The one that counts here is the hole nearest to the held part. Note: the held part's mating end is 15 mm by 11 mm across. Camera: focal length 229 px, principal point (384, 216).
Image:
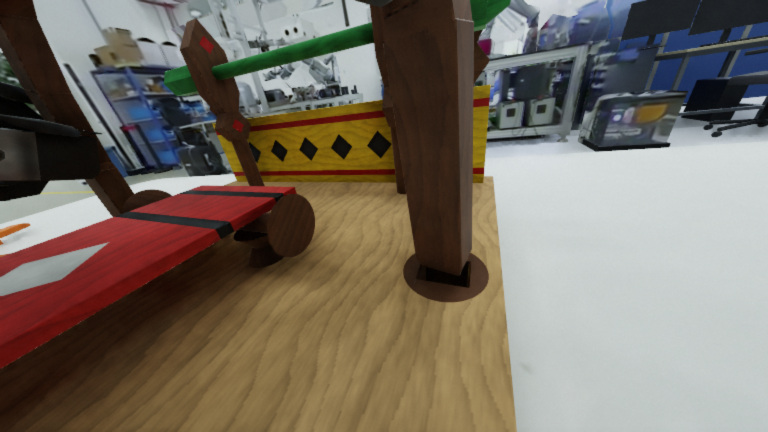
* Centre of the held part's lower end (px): (444, 262)
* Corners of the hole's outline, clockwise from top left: (424, 256), (469, 262), (467, 286), (417, 278)
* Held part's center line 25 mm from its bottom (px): (439, 196)
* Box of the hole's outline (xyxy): [417, 256, 469, 286]
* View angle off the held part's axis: 47°
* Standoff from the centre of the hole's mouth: 3.4 mm
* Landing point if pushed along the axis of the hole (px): (444, 270)
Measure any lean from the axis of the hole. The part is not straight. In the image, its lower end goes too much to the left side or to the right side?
right
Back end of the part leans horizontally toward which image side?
Left
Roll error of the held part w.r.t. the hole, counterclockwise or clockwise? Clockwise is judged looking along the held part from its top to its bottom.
Clockwise
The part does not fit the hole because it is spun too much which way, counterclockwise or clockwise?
clockwise
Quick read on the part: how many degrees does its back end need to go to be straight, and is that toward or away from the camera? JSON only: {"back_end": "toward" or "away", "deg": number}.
{"back_end": "away", "deg": 5}
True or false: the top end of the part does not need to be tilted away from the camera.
False
